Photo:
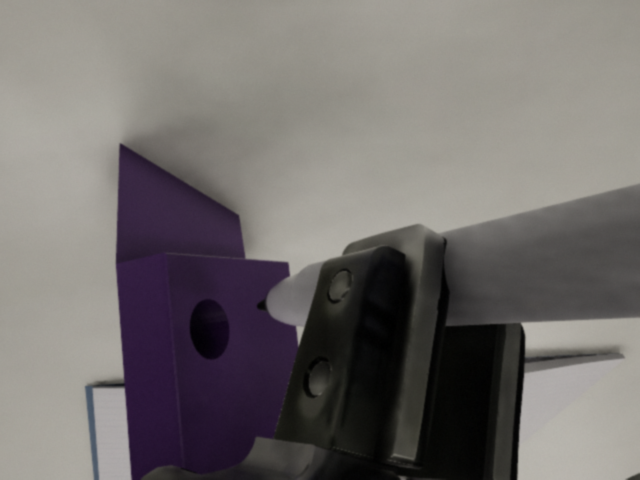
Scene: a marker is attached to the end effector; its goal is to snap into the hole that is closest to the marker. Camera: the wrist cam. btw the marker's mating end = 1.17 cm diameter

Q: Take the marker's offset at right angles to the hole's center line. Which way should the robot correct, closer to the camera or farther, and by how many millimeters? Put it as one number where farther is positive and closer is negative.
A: -7 mm

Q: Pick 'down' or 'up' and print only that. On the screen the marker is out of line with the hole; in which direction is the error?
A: up

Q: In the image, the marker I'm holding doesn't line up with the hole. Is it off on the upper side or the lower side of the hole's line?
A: upper

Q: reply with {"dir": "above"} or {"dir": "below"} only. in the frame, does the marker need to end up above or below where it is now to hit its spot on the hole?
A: {"dir": "below"}

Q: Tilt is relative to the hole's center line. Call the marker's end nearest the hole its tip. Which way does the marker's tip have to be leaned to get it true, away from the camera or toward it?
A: Toward

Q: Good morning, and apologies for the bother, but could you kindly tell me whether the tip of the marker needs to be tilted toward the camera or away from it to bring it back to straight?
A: Toward
